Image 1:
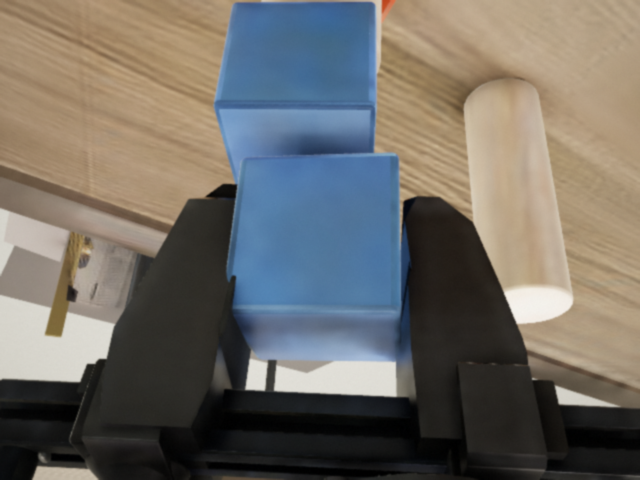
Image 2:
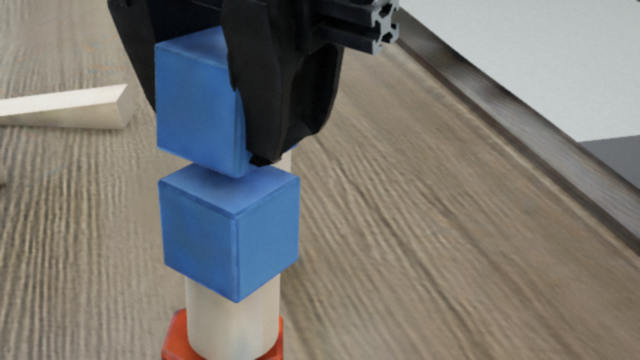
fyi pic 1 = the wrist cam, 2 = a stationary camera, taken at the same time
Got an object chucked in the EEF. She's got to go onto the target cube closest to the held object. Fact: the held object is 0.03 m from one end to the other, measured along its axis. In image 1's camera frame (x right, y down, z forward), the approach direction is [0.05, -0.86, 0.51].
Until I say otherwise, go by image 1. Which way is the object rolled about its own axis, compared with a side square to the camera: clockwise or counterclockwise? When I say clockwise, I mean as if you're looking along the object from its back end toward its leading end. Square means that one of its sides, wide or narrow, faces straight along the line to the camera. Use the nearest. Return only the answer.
Counterclockwise
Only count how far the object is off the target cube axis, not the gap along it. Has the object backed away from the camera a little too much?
Yes
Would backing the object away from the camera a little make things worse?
Yes
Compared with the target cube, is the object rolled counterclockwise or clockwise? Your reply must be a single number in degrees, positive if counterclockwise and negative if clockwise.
+5
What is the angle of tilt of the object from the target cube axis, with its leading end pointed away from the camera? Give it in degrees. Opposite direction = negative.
-4
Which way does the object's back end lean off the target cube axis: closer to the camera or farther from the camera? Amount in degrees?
Farther, 4°
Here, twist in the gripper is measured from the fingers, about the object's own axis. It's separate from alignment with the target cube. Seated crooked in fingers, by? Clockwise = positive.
-6°
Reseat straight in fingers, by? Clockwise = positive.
+6°
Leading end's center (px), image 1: [326, 194]
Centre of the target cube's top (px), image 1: [299, 155]
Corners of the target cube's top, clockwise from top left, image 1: [210, 104], [378, 105], [372, 196], [236, 194]
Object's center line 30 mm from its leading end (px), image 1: [319, 338]
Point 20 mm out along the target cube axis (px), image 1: [292, 242]
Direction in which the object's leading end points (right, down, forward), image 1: [0.05, -0.89, 0.45]
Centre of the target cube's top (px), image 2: [229, 178]
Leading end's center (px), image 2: [228, 147]
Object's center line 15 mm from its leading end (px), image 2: [230, 98]
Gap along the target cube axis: 0.0054 m
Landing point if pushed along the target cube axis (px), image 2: [229, 164]
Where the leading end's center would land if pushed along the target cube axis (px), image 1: [327, 172]
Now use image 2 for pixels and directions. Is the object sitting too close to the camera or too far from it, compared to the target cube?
Too far
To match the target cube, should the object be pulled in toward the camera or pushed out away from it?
Pulled in
